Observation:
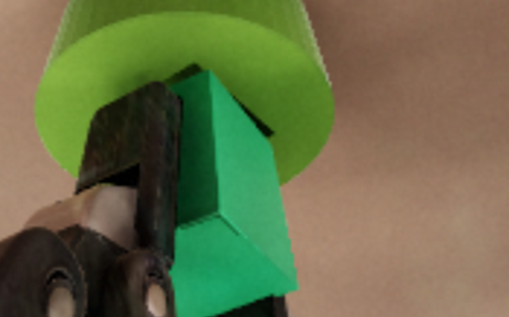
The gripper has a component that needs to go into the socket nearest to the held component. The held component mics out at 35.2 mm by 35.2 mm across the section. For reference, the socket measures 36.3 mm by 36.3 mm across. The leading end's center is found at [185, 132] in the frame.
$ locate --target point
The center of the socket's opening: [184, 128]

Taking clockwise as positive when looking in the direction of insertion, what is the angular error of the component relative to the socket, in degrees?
8°
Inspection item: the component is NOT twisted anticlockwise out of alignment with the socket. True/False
True
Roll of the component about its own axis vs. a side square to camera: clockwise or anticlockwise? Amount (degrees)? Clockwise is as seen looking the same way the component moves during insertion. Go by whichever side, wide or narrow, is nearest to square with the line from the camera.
anticlockwise, 31°
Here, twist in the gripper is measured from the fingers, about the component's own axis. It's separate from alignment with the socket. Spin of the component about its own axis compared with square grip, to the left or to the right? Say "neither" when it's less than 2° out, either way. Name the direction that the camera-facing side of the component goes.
right
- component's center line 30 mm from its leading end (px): [186, 252]
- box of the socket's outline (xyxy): [91, 61, 276, 182]
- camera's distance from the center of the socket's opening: 14.1 cm
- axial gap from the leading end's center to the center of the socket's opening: 2.6 mm
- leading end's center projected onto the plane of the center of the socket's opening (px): [185, 124]
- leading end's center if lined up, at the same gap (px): [184, 136]
